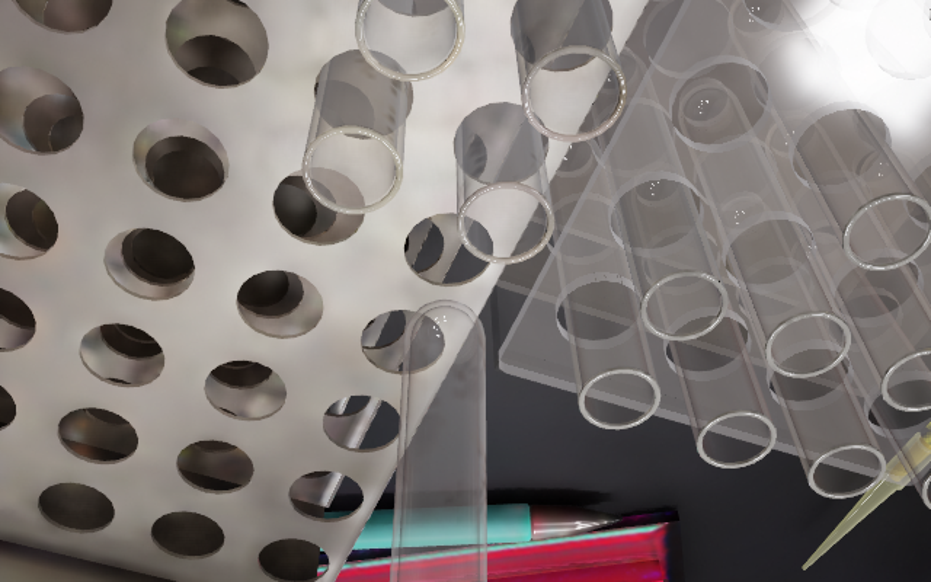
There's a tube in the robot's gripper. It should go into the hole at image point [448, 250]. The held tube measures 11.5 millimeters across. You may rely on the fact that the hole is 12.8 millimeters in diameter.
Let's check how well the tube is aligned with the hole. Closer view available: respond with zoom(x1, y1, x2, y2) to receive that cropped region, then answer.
zoom(150, 60, 650, 560)
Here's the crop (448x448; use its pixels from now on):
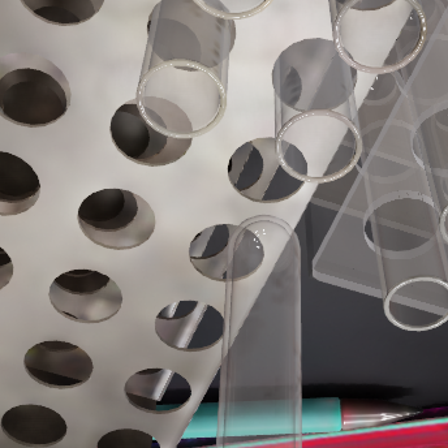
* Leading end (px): (264, 223)
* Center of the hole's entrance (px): (267, 170)
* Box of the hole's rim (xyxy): [227, 137, 307, 203]
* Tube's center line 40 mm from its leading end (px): (258, 443)
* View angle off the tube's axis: 48°
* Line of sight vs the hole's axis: 35°
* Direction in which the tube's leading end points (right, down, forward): [0.01, -0.73, 0.68]
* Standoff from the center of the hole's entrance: 2.1 mm
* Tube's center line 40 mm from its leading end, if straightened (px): (266, 412)
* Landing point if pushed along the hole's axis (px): (264, 215)

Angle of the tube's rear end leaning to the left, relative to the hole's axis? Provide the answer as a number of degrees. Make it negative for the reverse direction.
1

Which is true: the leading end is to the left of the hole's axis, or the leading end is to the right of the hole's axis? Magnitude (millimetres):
Left, 0.5 mm

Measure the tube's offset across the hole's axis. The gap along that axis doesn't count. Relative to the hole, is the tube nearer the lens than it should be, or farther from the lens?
Farther

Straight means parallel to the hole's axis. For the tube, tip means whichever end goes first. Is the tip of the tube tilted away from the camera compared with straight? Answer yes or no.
no
